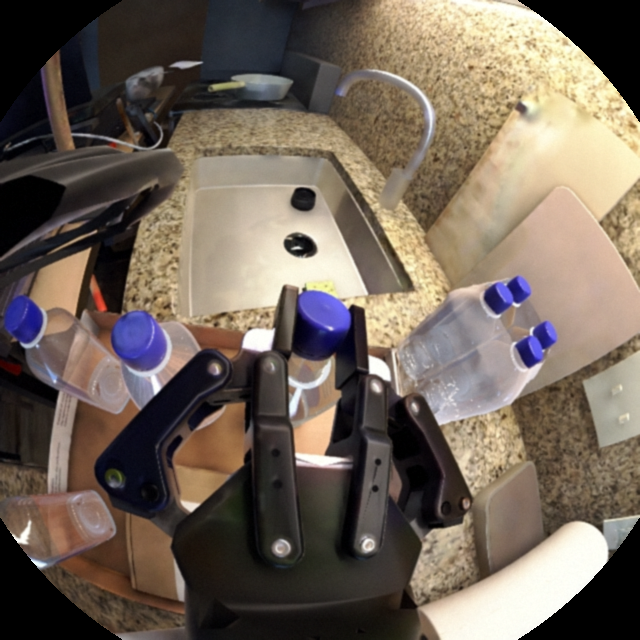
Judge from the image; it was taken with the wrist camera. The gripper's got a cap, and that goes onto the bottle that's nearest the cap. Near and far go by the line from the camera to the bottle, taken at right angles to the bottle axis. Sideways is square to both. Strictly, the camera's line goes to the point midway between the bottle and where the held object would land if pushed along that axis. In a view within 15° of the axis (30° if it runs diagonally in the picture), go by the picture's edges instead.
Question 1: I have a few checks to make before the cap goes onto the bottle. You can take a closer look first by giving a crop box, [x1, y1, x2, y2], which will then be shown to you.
[250, 290, 350, 390]
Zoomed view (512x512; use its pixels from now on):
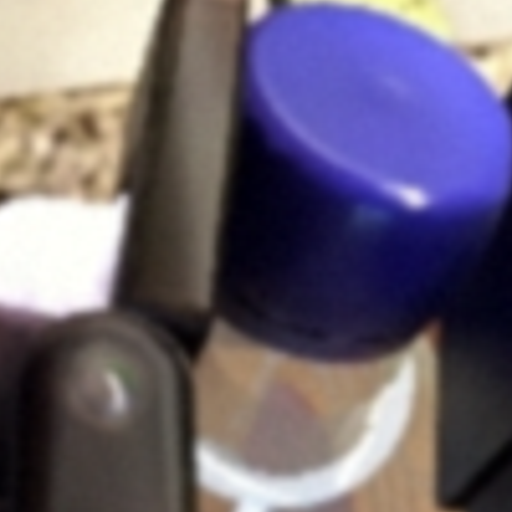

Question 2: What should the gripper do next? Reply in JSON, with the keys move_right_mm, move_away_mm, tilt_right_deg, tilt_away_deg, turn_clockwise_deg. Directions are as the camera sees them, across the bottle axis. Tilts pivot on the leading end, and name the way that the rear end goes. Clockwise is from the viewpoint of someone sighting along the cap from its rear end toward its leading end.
{"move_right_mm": 3.4, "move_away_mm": -1.7, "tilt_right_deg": 0, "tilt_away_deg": -20, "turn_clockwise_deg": 0}
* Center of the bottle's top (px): [309, 308]
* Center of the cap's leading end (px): [301, 250]
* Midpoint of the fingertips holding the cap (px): [358, 84]
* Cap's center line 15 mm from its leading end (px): [357, 144]
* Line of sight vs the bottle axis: 25 degrees
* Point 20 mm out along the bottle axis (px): [355, 226]
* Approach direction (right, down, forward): [-0.24, 0.48, 0.84]
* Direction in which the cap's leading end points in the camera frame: [-0.37, 0.70, 0.61]
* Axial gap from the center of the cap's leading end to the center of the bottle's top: 7.7 mm
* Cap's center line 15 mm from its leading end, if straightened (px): [336, 181]
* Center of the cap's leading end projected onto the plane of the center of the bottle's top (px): [286, 280]
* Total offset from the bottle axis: 3.8 mm
